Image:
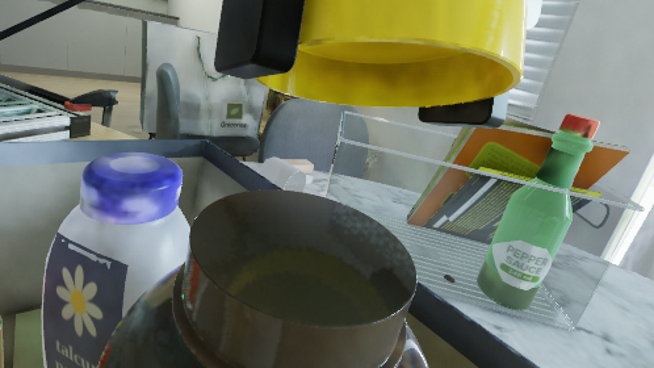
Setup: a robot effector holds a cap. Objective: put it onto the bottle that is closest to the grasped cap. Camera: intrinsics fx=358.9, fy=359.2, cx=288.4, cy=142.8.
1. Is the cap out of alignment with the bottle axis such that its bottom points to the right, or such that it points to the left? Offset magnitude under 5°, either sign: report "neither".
right

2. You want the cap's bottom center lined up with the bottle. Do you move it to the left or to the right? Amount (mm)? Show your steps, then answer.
Bottom at (374,85), bottle at (305,237)
Gap along the axis ≈ 34.7 mm
Pushed straight on, it lands at (338,221)
Its miss has a component of 27.8 px to the right
Scale that way ≈ 4.28 px/mm
Offset = 27.8 / 4.28 = 6.5 mm
So: left, 6.5 mm

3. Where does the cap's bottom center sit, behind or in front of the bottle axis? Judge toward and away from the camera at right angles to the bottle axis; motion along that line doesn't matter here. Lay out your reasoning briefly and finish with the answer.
Bottom at (374,85), bottle at (305,237)
Gap along the axis ≈ 34.7 mm
Pushed straight on, it lands at (338,221)
Its miss has a component of 25.0 px away from the viewer
Scale that way ≈ 2.03 px/mm
Offset = 25.0 / 2.03 = 12.3 mm
So: behind

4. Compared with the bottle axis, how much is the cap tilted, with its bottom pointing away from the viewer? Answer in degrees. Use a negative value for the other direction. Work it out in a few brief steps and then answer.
If it were straight, the cap would be seen about 85° from end-on
It's seen about 103° from end-on
Its top leans 103 - 85 = 18° away from the viewer, so its bottom points toward the viewer
So: -18
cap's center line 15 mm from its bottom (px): (379,19)
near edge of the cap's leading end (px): (382,39)
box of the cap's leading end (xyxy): [248, 39, 521, 108]
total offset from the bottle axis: 13.9 mm
